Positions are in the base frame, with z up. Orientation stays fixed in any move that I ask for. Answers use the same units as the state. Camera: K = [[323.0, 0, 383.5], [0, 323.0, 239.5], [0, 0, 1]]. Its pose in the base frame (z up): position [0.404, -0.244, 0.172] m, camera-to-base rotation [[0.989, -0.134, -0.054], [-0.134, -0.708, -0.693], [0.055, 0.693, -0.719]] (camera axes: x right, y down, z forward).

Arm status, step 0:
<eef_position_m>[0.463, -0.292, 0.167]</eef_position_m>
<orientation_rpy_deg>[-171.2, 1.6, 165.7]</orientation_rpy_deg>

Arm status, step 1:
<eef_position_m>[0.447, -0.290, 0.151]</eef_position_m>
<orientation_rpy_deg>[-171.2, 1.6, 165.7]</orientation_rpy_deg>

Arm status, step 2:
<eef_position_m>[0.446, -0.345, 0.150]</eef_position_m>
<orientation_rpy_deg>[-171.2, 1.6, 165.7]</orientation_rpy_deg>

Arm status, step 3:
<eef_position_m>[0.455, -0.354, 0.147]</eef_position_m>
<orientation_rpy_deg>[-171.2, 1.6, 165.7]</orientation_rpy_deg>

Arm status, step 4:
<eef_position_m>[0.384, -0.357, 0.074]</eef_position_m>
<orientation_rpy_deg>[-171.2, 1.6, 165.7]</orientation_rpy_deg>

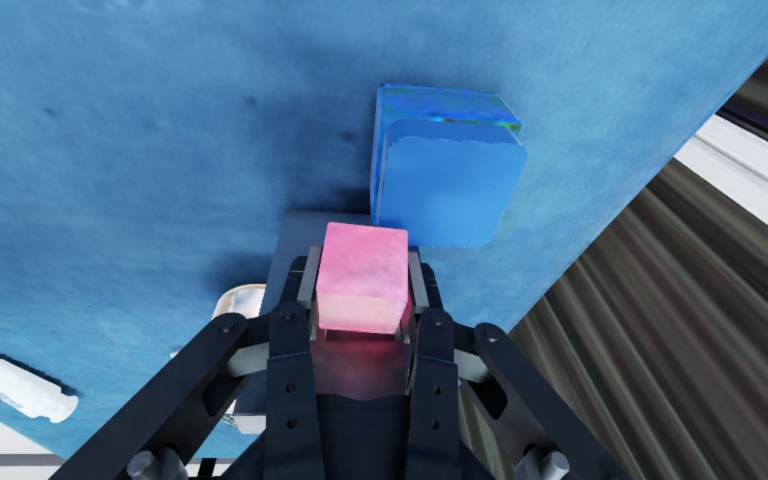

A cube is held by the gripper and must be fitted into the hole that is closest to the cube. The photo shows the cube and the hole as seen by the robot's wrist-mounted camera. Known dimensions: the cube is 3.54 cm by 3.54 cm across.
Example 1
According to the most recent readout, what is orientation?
[-171.2, 1.6, 165.7]

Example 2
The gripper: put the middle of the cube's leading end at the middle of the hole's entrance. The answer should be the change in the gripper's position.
[0.000, -0.009, 0.000]
